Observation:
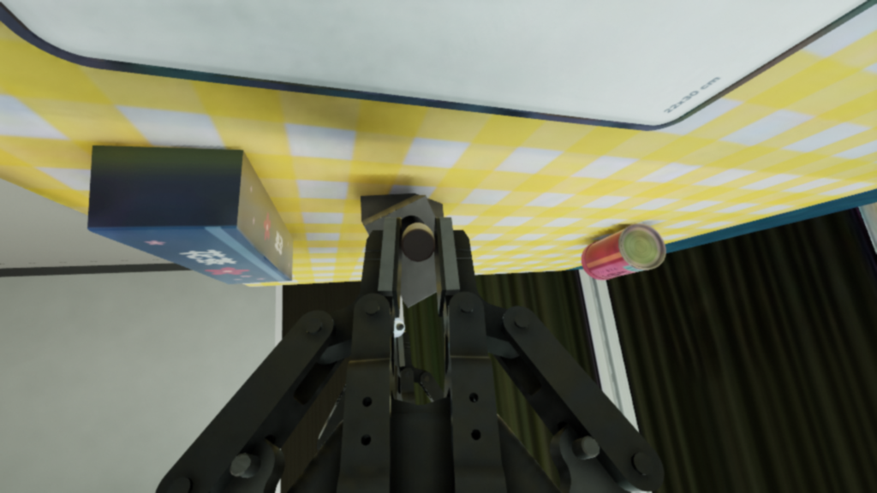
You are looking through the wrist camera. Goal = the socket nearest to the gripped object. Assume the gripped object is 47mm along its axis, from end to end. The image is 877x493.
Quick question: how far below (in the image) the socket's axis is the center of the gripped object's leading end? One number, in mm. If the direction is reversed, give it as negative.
2.2

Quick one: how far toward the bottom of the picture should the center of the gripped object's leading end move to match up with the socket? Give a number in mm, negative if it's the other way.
-2.2

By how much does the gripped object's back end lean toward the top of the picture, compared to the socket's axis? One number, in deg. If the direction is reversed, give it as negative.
4

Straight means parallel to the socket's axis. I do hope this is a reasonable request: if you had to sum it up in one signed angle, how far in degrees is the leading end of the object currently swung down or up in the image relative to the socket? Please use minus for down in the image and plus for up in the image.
-4°

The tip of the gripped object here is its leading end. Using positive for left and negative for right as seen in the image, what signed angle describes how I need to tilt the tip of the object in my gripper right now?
12°

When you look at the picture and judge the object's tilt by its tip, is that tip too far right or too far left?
The tip is too far right.

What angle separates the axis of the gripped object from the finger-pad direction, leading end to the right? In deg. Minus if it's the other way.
0

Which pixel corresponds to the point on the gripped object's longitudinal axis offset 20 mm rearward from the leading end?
[417, 239]

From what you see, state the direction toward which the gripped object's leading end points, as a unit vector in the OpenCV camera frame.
[-0.06, -0.09, 0.99]

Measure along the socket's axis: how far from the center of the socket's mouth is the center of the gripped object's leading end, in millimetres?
Can't tell exactly from nearly end-on: probably 13 to 34 mm. A look from the side would settle it.
